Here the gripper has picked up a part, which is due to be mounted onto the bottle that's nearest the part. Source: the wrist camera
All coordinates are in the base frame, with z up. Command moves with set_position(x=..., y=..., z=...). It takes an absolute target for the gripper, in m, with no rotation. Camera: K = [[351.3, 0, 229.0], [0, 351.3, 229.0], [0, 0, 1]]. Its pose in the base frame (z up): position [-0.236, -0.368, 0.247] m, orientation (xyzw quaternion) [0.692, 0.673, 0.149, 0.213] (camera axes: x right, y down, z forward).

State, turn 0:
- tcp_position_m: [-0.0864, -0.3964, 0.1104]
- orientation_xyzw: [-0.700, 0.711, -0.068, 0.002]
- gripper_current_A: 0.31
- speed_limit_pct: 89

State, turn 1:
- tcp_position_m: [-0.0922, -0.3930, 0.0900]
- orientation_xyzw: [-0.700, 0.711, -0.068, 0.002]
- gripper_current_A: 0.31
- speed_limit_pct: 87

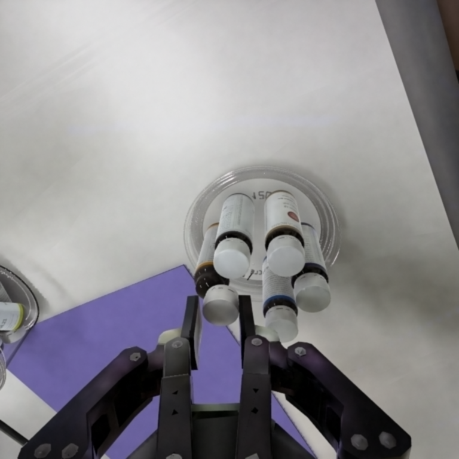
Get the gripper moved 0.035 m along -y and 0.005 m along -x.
set_position(x=-0.0972, y=-0.4280, z=0.0900)
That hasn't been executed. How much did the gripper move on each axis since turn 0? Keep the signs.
[-0.0058, 0.0034, -0.0204]
